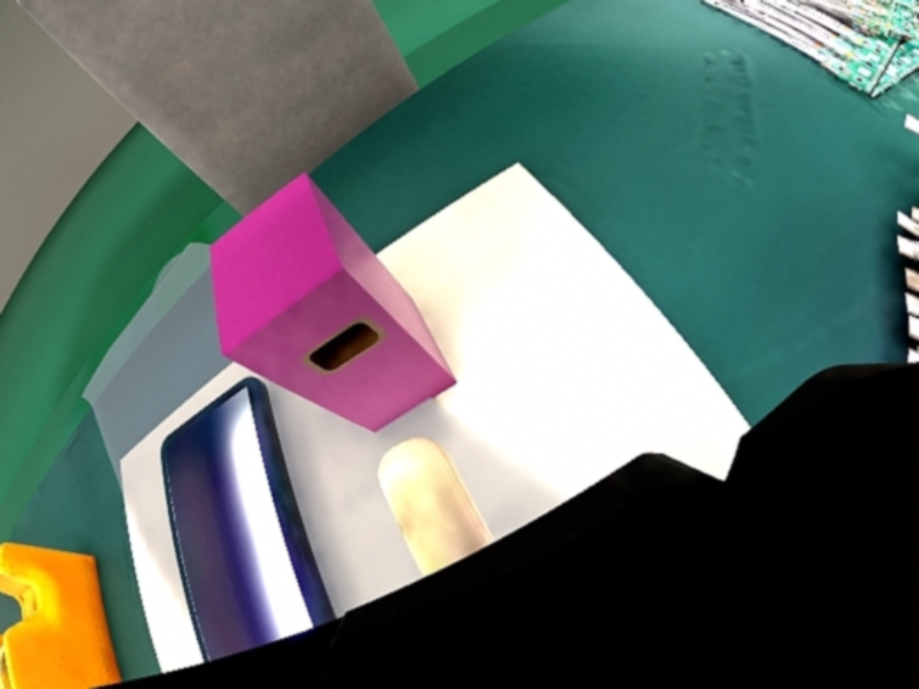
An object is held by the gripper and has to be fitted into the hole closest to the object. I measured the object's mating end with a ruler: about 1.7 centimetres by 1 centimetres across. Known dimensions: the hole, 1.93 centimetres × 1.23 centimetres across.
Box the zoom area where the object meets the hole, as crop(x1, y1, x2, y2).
crop(180, 200, 560, 580)
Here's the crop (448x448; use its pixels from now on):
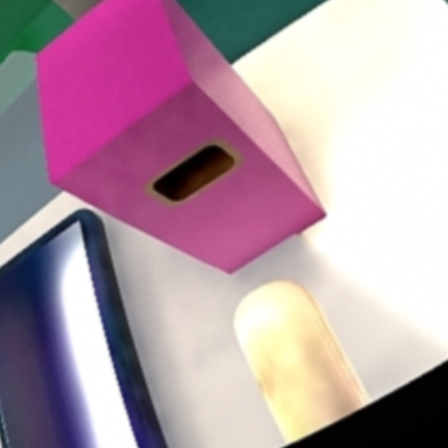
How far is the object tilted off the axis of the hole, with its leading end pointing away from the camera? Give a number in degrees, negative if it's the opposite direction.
0
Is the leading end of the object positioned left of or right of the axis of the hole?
right
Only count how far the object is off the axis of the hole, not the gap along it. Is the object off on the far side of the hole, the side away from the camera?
No
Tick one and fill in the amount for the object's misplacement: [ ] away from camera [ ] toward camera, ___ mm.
Toward camera, 2 mm
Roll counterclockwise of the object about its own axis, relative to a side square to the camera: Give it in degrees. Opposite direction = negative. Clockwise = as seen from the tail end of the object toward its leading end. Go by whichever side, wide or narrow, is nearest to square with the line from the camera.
13
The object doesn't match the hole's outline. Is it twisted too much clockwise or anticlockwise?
clockwise
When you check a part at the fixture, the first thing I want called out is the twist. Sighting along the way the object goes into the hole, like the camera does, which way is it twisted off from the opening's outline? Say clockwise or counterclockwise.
clockwise
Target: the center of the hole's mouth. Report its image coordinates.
(194, 174)
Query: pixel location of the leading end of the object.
(264, 290)
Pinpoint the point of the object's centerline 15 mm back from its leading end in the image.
(295, 355)
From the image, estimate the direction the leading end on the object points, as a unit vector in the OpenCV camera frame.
[-0.44, -0.74, 0.51]
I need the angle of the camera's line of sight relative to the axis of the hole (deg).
54 degrees
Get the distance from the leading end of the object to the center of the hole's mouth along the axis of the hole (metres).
0.034 m
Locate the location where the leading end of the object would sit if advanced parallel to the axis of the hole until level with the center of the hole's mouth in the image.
(210, 163)
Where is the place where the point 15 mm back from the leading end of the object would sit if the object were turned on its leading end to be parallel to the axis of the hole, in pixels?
(294, 356)
